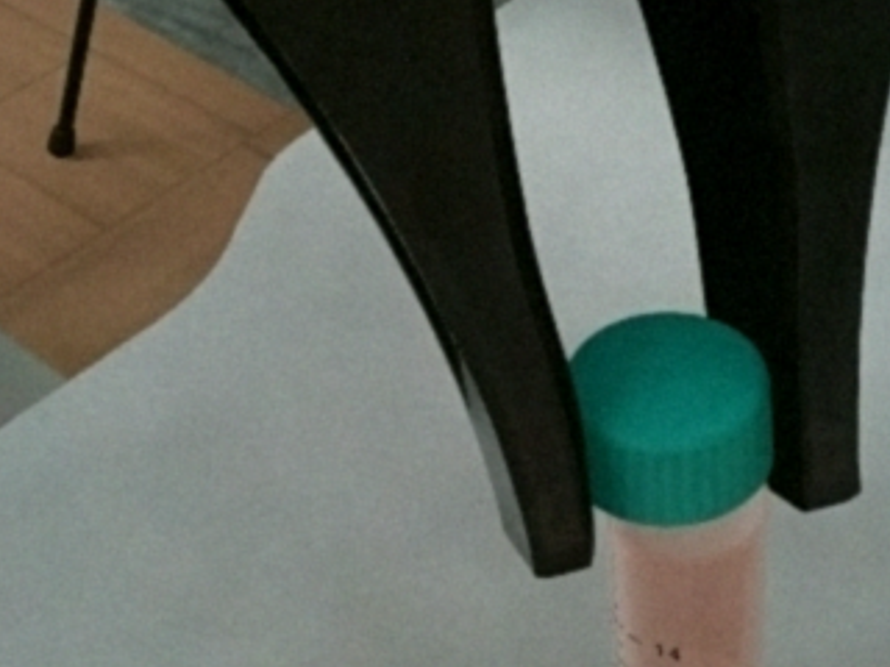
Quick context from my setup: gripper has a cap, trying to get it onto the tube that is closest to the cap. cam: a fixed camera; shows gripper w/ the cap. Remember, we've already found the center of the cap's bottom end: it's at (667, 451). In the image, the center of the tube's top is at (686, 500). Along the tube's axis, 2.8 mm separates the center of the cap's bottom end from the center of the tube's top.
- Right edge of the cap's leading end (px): (773, 449)
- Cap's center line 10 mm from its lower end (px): (665, 378)
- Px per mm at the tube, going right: 10.0
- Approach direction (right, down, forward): [0.08, 0.74, 0.66]
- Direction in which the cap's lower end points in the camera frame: [0.08, 0.75, 0.65]
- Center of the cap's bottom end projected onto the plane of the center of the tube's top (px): (668, 470)
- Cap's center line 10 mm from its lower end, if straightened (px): (665, 379)

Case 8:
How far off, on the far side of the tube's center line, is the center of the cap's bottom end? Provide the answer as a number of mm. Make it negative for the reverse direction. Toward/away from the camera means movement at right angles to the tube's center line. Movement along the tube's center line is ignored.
4.2

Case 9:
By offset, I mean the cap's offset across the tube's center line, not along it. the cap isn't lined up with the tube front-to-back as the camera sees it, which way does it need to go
forward, toward the camera

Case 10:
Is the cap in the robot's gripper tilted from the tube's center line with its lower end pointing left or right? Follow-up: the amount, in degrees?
0°
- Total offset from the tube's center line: 4.6 mm
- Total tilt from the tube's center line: 1°
